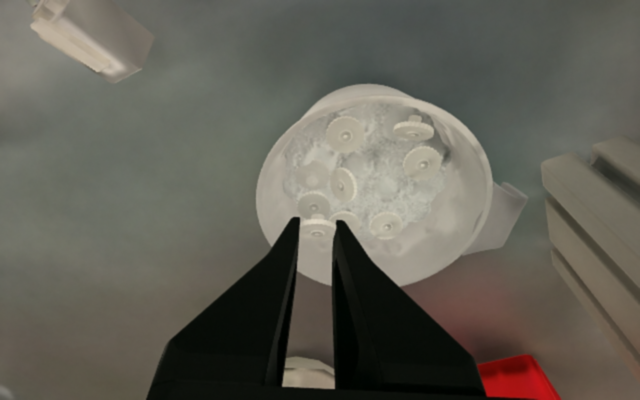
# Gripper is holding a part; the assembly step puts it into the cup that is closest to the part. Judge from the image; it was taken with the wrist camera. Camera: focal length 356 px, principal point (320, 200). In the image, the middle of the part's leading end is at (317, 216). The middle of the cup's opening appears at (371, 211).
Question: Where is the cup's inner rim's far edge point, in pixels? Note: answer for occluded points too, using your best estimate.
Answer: (371, 287)

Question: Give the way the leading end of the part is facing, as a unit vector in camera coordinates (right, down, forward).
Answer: [0.04, -0.86, 0.50]

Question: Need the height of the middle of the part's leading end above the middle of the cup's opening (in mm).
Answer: 4.0

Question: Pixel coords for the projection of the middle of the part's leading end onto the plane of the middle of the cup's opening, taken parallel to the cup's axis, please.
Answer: (318, 210)

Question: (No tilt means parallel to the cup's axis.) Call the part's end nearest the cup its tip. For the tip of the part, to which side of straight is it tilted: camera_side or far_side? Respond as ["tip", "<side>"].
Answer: ["tip", "camera_side"]
